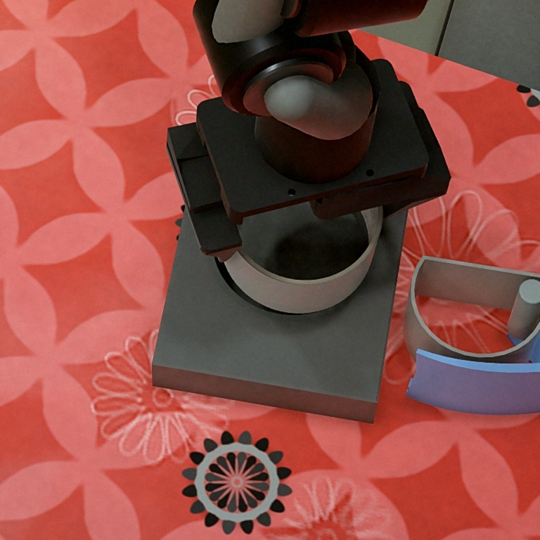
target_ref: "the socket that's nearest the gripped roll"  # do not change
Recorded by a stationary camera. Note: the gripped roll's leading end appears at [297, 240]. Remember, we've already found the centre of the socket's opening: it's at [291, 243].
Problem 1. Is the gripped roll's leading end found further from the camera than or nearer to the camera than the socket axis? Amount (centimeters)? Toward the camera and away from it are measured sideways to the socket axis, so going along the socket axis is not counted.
0.6 cm nearer
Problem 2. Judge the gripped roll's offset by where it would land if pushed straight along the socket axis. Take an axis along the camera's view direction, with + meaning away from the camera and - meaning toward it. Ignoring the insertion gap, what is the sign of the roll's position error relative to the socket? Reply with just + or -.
-
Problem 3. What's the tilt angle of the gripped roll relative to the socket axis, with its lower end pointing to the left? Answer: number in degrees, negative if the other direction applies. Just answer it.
2
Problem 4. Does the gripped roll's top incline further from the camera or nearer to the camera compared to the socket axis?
Nearer
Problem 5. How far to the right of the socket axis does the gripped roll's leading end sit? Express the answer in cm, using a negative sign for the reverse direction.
0.3
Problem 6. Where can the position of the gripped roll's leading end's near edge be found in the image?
[289, 312]
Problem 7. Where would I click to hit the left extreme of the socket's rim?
[213, 234]
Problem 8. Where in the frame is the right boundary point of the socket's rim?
[370, 251]
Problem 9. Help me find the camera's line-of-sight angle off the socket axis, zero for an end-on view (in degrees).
27
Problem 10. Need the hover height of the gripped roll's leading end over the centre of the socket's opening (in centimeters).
1.6
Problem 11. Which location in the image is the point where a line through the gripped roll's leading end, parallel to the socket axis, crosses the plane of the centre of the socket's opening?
[295, 253]
